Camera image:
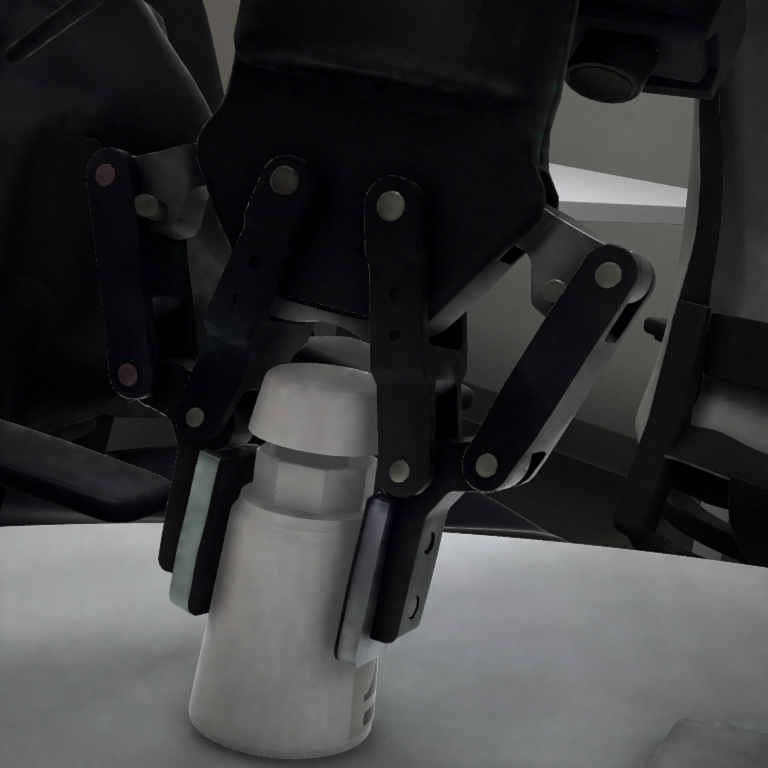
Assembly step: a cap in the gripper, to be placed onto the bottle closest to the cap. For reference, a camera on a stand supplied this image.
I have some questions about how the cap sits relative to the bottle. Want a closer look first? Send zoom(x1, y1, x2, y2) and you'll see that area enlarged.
zoom(230, 310, 460, 540)
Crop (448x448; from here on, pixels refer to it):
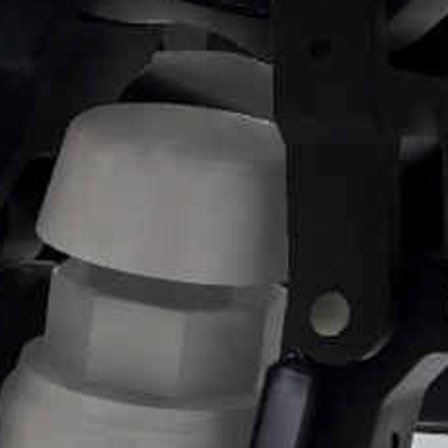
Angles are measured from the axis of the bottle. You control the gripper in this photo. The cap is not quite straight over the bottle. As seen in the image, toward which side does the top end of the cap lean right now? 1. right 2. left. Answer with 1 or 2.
1
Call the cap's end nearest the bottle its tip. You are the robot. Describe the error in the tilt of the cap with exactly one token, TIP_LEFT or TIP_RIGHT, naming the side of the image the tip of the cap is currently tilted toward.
TIP_LEFT
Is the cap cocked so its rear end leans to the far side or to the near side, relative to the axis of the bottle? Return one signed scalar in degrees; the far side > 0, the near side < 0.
0.4
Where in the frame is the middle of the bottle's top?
[171, 279]
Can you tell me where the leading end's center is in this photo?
[176, 245]
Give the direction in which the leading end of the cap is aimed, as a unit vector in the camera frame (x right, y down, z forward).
[-0.16, 0.97, 0.20]
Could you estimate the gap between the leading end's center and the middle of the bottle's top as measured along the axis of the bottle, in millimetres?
4.9
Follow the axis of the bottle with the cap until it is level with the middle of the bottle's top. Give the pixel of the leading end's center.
[171, 285]
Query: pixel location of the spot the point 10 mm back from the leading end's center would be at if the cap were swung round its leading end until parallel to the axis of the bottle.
[187, 163]
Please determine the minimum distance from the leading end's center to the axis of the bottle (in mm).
2.4
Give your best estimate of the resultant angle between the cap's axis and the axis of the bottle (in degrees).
1.6
